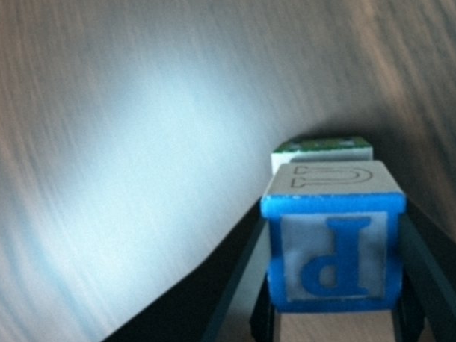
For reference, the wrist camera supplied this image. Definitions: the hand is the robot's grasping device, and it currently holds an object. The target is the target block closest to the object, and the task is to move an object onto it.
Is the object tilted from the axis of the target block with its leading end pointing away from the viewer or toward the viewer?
toward
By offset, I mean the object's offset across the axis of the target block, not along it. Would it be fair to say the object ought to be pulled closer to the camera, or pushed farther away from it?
pulled
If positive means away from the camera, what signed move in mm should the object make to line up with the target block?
-3.4 mm
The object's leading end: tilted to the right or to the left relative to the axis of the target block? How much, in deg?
right, 0.4°
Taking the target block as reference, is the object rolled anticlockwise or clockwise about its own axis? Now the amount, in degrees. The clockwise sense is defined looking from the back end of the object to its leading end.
clockwise, 2.7°
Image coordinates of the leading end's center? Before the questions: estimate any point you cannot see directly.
(331, 210)
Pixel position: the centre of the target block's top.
(324, 197)
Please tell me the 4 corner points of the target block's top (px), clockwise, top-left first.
(270, 150), (371, 144), (376, 240), (280, 247)
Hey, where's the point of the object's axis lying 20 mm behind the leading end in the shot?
(333, 240)
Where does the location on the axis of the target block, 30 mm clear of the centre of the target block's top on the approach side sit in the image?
(325, 231)
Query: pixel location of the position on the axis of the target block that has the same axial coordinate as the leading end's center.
(325, 200)
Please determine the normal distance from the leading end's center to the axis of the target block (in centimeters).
0.38 cm
